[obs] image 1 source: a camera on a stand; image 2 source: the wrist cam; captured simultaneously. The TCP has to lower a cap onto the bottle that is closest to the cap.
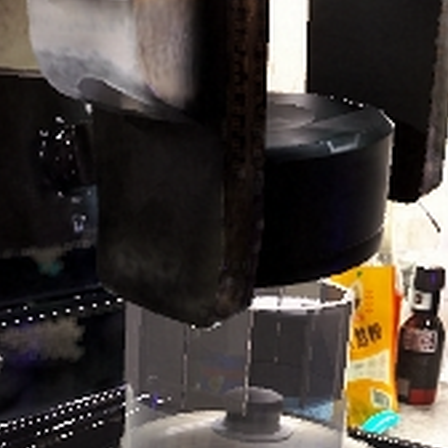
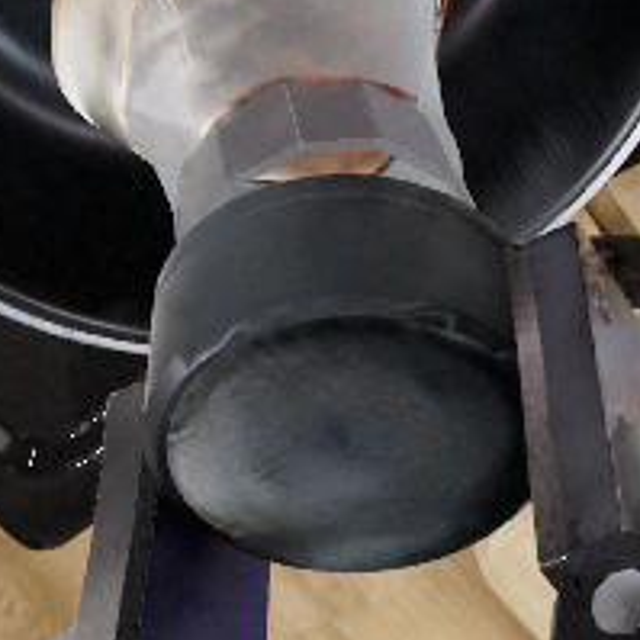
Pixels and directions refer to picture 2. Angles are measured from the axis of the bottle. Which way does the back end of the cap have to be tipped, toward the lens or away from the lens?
Toward the lens

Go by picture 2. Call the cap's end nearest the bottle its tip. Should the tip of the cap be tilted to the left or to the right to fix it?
The tip should be tilted to the left.

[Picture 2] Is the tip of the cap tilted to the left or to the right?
The tip is tilted to the right.

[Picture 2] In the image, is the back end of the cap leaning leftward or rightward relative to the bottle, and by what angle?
Leftward, 9°
